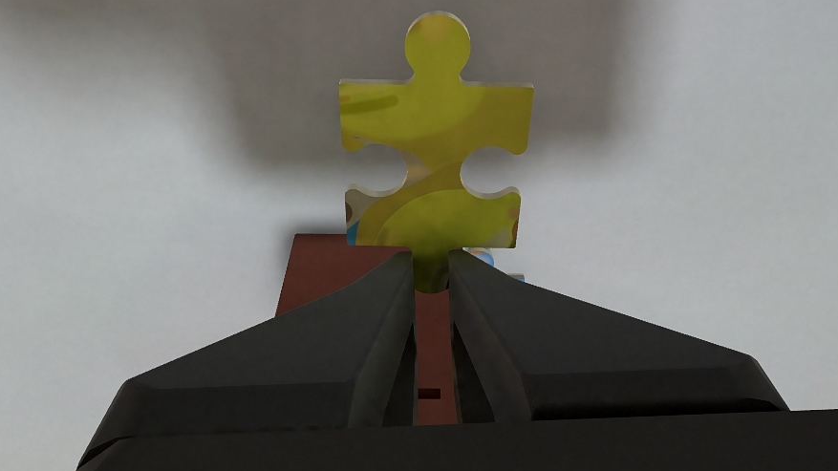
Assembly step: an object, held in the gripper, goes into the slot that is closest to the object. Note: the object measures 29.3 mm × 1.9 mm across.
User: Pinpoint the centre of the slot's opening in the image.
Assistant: [372, 393]
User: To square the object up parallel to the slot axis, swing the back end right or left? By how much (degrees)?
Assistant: left, 0.4°
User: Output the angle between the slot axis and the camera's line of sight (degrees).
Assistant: 42.9°
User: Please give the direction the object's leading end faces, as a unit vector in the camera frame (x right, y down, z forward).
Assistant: [-0.02, 0.81, 0.59]
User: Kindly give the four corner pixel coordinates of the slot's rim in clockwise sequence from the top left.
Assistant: [304, 387], [440, 388], [440, 399], [302, 398]
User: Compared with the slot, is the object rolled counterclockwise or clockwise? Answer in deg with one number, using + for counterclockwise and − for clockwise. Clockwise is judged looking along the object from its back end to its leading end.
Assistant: -0.7
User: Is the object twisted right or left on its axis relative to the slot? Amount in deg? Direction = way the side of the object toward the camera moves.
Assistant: left, 0.7°
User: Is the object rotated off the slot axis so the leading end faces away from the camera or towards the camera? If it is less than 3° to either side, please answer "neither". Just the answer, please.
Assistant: neither
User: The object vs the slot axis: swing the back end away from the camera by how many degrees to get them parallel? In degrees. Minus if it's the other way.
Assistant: -1.1
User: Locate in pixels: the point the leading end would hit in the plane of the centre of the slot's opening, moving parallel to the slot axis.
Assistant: [426, 421]
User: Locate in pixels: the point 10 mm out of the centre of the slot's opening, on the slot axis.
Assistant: [370, 361]
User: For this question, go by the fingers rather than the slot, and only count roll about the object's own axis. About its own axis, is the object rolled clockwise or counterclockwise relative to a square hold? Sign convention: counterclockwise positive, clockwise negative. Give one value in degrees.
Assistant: -1.4
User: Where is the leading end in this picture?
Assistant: [429, 290]
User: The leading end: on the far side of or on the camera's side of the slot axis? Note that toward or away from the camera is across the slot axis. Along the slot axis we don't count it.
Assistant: camera's side
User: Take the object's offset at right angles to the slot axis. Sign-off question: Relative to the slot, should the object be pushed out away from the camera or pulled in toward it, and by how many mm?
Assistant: Out away from the camera, 8 mm
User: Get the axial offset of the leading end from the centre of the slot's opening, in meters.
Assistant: 0.036 m
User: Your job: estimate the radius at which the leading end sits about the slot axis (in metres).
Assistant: 0.014 m
